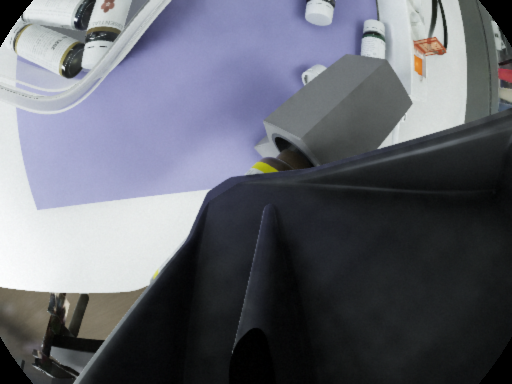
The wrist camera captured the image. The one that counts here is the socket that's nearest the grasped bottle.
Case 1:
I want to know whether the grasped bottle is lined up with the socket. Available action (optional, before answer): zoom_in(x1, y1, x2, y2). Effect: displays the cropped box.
zoom_in(260, 100, 380, 220)
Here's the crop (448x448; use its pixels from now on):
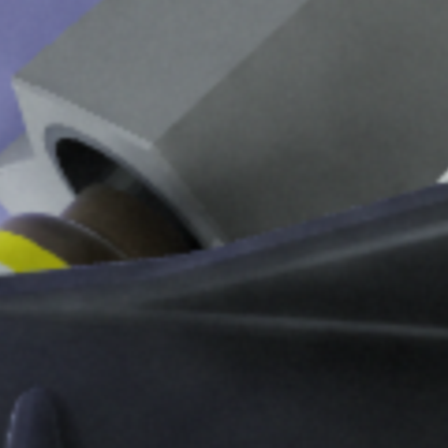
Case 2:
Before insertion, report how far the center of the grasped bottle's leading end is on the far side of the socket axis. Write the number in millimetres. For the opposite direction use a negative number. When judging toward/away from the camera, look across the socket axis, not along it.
-6
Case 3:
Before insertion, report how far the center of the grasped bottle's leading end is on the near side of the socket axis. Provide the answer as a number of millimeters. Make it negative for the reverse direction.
6
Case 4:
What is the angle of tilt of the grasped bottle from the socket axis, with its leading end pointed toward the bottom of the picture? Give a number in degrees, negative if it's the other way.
-4
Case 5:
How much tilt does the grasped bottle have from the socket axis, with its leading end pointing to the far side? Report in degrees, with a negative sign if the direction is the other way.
10
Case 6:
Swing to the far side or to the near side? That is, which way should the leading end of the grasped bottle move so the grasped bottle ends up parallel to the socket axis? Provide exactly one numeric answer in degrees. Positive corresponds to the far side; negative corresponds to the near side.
-10
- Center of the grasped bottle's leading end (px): (140, 242)
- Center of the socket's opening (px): (145, 236)
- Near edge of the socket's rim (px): (171, 210)
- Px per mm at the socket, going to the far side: 2.1
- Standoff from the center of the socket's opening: 2 mm
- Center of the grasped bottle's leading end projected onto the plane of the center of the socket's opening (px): (156, 227)
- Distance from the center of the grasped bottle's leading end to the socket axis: 6 mm
